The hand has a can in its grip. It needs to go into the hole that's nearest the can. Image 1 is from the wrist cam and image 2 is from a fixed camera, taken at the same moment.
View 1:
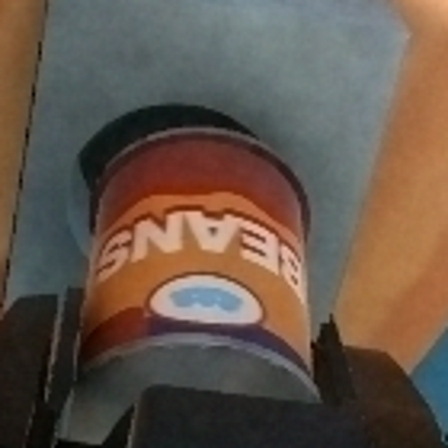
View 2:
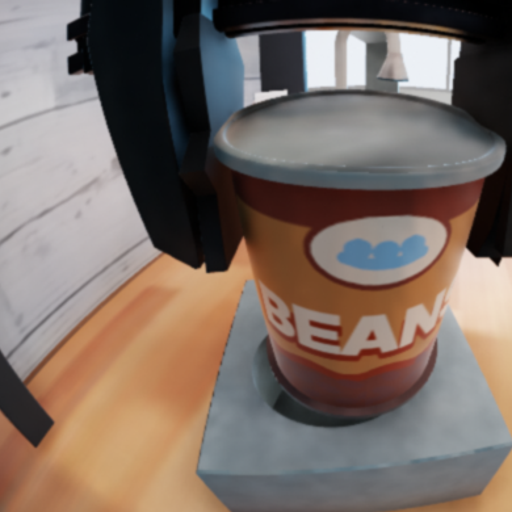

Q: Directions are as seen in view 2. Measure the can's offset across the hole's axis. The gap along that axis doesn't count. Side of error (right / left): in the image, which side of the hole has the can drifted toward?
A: Right
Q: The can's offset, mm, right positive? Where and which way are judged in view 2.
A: 5.1 mm
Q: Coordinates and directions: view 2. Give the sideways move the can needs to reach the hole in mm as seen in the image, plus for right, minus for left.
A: -5.1 mm
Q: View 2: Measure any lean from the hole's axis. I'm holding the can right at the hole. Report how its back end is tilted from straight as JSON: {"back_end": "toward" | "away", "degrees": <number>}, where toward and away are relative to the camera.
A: {"back_end": "toward", "degrees": 12}
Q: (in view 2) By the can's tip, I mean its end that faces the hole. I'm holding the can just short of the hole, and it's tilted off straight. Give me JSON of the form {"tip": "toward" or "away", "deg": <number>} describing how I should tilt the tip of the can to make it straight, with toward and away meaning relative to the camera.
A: {"tip": "toward", "deg": 12}
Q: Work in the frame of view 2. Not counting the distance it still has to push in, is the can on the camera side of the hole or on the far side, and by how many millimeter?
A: On the far side, 0.9 mm.
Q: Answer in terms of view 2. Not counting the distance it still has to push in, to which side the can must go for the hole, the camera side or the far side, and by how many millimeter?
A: To the camera side, 0.9 mm.
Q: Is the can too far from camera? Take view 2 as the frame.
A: Yes
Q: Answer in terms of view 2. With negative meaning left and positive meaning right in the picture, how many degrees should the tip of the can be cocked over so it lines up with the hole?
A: 2°
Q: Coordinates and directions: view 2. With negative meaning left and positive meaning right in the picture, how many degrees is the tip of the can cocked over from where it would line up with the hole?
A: -2°
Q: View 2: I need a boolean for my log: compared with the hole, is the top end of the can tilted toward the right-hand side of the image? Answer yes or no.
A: yes
